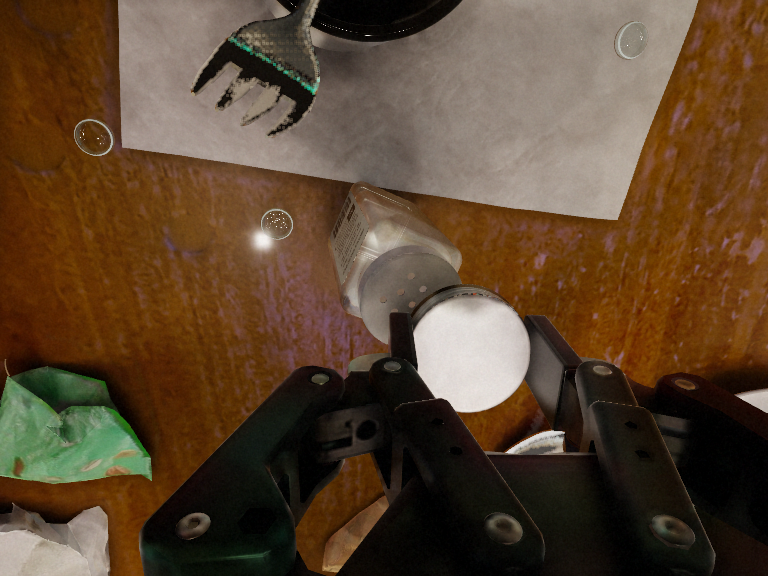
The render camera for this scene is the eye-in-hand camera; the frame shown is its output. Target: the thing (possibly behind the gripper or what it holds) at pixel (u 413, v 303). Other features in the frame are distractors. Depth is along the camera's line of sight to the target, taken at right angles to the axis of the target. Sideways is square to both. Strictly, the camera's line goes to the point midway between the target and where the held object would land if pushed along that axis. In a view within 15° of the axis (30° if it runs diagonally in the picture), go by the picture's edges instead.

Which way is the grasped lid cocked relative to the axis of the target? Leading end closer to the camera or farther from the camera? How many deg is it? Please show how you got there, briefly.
If it were straight, the grasped lid would be seen about 36° from end-on
It's seen about 19° from end-on
Its tail end leans 36 - 19 = 17° closer to the camera, so its leading end points farther from the camera
Answer: 17° farther
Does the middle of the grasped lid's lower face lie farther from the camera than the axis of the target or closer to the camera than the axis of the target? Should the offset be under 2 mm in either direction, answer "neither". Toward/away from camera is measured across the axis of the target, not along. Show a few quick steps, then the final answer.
Leading end at [462, 343], target at [413, 303]
Gap along the axis ≈ 17.6 mm
Pushed straight on, it lands at [448, 321]
Its miss has a component of 33.2 px farther from the camera
Scale that way ≈ 2.24 px/mm
Offset = 33.2 / 2.24 = 14.8 mm
Answer: farther
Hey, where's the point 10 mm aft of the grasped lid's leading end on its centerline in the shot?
[468, 352]
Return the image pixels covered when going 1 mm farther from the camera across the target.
2.3
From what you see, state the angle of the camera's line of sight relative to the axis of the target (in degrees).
29
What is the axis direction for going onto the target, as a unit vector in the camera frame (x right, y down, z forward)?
[-0.17, -0.40, 0.90]
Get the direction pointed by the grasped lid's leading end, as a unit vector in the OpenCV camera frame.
[-0.02, -0.17, 0.99]
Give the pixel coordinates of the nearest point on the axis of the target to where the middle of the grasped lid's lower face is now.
[424, 324]
